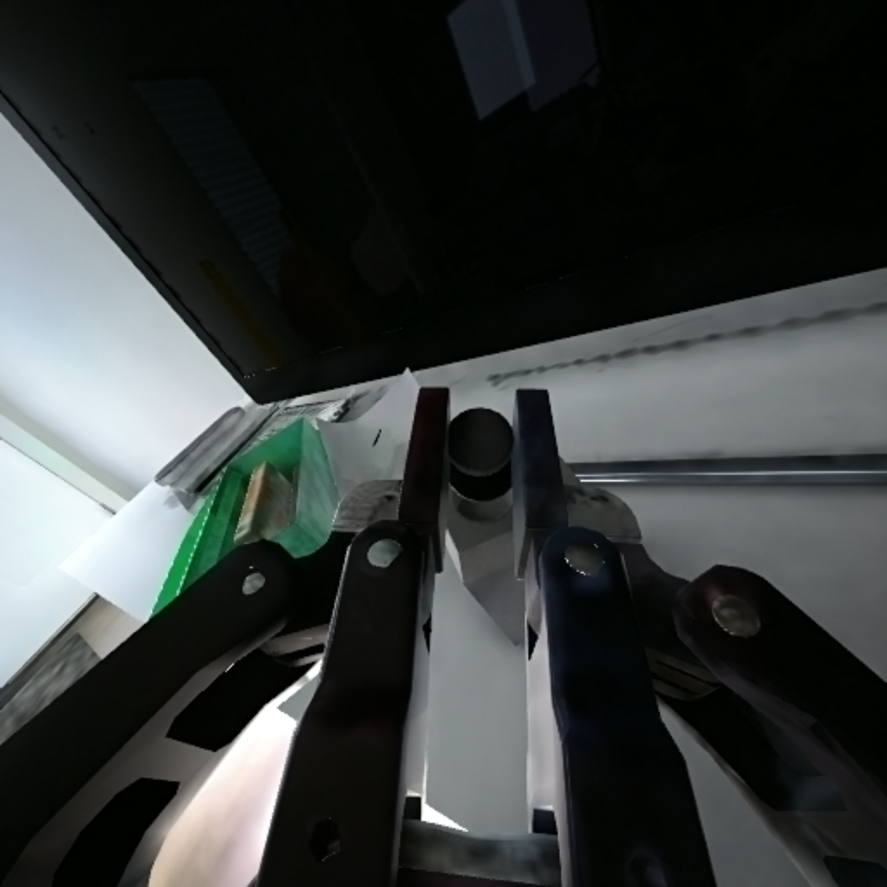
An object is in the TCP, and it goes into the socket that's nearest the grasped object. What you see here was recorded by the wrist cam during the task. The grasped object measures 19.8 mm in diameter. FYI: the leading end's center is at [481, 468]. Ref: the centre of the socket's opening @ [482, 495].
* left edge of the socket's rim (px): [451, 496]
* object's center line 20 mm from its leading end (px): [479, 440]
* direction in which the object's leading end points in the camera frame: [0.12, 0.39, 0.91]
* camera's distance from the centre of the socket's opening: 13.8 cm
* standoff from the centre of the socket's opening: 28.9 mm
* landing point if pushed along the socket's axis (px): [484, 521]
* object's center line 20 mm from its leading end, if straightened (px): [478, 417]
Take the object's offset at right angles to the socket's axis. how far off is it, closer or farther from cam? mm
closer, 10.5 mm
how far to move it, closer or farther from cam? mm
farther, 10.5 mm
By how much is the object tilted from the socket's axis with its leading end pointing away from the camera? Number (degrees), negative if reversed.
19
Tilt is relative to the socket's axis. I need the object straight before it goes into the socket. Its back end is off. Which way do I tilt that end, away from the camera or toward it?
Away from the camera.
